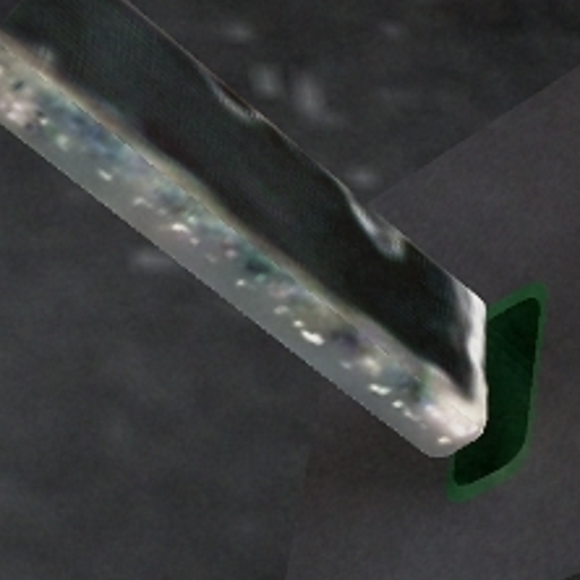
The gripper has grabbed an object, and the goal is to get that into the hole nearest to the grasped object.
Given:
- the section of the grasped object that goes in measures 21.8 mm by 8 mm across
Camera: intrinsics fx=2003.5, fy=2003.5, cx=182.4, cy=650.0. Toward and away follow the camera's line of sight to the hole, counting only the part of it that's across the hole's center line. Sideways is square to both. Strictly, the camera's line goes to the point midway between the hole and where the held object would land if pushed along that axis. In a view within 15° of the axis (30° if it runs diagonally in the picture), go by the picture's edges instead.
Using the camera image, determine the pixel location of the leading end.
(468,386)
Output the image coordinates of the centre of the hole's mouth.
(497,390)
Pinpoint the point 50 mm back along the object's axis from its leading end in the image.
(114,100)
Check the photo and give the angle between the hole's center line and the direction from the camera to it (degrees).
58 degrees
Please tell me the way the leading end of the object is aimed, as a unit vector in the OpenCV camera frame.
[0.74, 0.48, 0.46]
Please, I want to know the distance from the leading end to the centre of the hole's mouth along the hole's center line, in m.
0.0022 m
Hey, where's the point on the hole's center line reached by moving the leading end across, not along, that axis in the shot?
(483,378)
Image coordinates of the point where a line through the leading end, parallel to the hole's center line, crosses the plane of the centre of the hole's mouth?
(482,397)
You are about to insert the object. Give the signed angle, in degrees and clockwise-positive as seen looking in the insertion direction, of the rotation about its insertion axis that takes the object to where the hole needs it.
+8°
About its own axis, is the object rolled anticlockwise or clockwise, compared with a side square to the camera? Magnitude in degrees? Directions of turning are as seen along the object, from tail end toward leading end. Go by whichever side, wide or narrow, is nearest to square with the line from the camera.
Clockwise, 31 degrees
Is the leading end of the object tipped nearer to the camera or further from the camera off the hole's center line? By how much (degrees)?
Nearer, 1 degree
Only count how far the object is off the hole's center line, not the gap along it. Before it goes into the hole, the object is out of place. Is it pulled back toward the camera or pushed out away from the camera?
Pushed out
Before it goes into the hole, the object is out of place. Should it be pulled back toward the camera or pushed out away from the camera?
Pulled back
